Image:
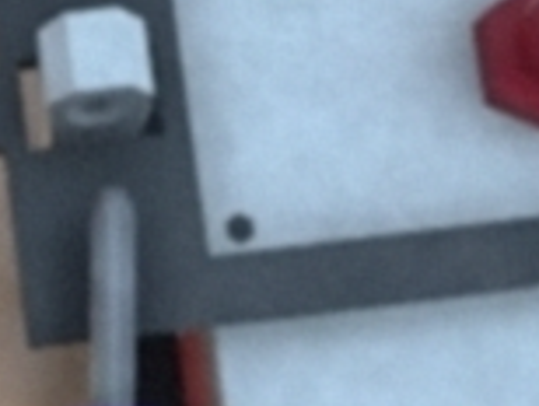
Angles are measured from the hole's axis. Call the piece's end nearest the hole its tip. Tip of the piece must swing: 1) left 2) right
1
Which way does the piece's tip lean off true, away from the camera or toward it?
Away
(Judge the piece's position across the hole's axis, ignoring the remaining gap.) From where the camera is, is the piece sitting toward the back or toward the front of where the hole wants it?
front
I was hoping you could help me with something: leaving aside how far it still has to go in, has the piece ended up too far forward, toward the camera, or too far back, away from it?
forward
